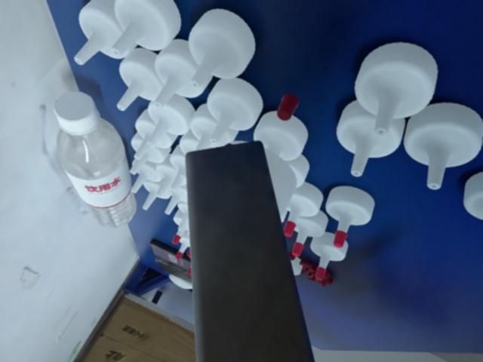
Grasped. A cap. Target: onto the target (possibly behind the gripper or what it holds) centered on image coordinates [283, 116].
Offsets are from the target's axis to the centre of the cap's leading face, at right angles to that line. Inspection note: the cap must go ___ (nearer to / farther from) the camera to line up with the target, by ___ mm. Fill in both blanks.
Farther from, 4.0 mm

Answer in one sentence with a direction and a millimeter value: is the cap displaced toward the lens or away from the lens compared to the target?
It is displaced 4.0 mm toward the lens.

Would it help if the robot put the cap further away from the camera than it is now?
Yes

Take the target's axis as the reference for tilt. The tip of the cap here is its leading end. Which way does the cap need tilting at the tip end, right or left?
Left

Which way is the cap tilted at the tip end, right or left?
Right
